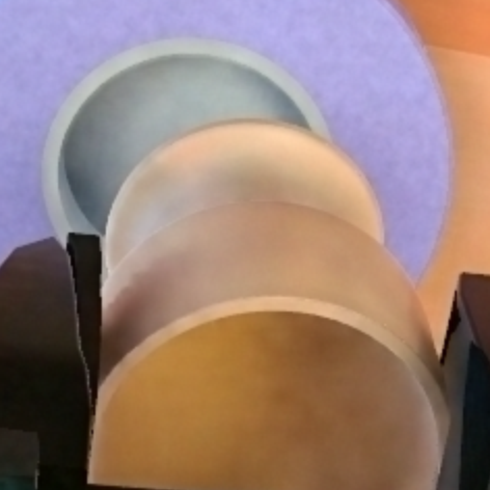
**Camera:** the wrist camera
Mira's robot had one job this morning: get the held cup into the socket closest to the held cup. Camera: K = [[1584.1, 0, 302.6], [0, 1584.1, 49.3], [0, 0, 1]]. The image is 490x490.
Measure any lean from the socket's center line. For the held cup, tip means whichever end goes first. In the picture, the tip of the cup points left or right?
left
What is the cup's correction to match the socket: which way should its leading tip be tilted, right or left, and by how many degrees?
Right, 2 degrees
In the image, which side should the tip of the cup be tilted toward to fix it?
Right
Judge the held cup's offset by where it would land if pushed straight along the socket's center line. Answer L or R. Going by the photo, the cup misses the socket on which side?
R
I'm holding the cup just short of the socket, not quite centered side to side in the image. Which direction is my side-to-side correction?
Leftward.
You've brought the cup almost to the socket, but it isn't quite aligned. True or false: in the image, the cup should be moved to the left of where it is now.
True
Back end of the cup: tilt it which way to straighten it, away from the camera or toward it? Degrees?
Toward the camera, 3°
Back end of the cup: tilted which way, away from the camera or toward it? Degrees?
Away from the camera, 3°
